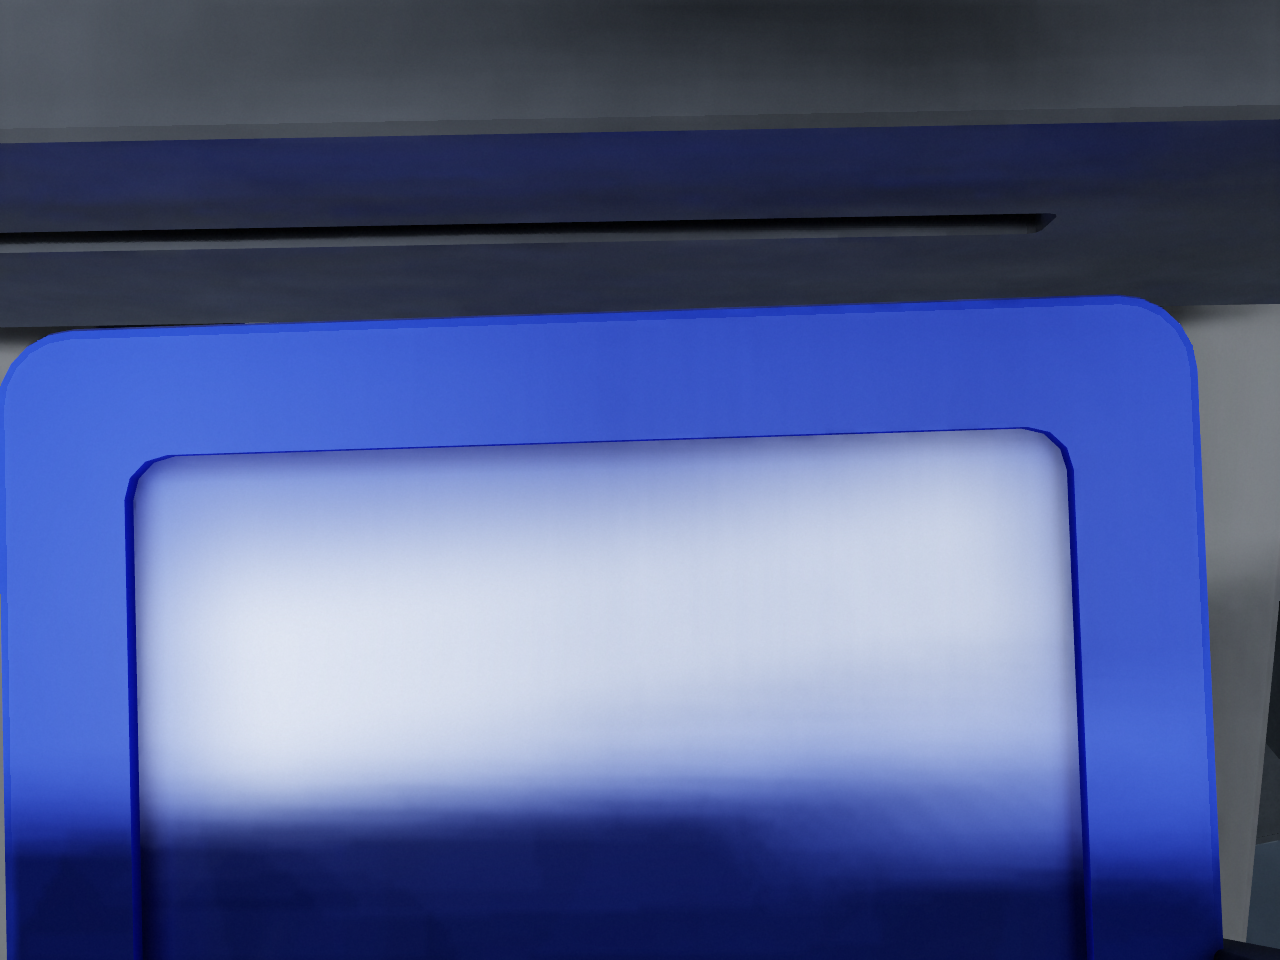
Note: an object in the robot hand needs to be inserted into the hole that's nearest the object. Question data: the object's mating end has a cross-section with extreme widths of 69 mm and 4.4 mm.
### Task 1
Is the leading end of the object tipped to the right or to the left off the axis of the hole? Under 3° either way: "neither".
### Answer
neither
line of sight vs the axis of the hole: 76.9°
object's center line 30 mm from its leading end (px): [609, 831]
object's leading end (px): [593, 315]
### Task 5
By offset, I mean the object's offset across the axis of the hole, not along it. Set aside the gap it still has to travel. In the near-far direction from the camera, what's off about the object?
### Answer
It's too near the camera.
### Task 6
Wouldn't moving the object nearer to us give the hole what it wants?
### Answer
No
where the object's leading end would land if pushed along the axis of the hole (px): [591, 206]
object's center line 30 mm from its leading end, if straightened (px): [601, 835]
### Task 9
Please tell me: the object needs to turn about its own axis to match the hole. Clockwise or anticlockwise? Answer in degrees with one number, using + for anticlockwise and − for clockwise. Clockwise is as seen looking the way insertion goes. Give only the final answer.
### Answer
-0.5
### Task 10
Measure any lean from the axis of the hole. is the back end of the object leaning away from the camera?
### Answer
yes
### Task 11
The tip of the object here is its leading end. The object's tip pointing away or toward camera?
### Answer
toward
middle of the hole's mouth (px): [491, 234]
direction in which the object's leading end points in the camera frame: [-0.03, -1.00, 0.04]
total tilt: 2.0°
